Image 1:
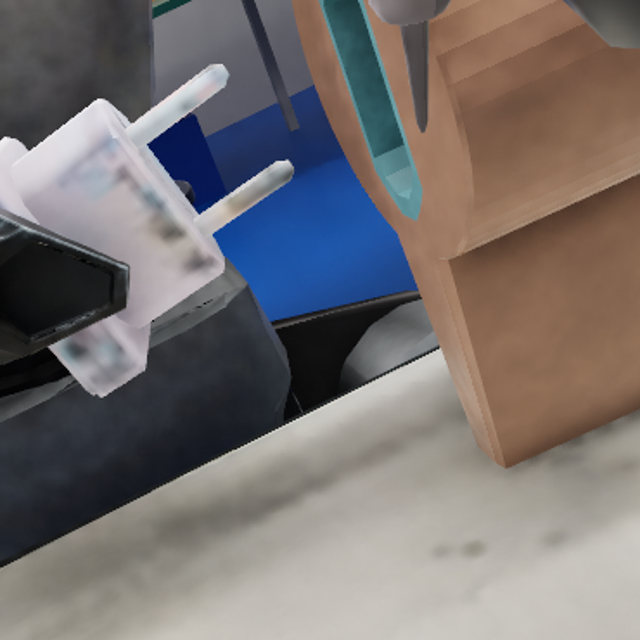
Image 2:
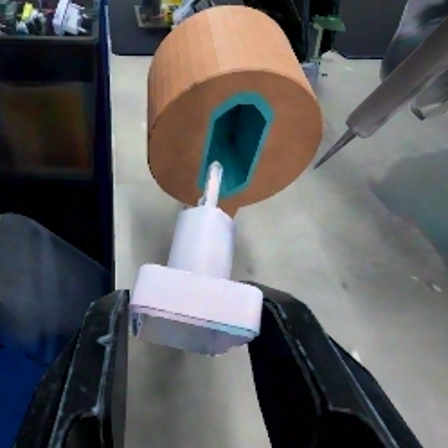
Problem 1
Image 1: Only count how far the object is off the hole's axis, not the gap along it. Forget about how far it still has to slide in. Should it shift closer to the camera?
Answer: Yes

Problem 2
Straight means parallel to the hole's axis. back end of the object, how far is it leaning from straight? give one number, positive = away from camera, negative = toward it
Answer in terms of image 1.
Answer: +14.5°

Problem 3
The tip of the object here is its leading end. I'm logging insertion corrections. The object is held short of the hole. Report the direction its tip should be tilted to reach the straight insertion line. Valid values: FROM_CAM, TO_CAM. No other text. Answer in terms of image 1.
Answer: FROM_CAM

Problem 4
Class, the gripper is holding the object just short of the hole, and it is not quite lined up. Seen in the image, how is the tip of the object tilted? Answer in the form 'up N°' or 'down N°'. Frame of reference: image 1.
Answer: up 10.8°

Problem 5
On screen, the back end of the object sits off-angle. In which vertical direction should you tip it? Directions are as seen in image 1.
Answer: Up

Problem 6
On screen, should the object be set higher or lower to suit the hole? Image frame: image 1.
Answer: lower

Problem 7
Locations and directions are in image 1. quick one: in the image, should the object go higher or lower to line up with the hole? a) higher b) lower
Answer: b
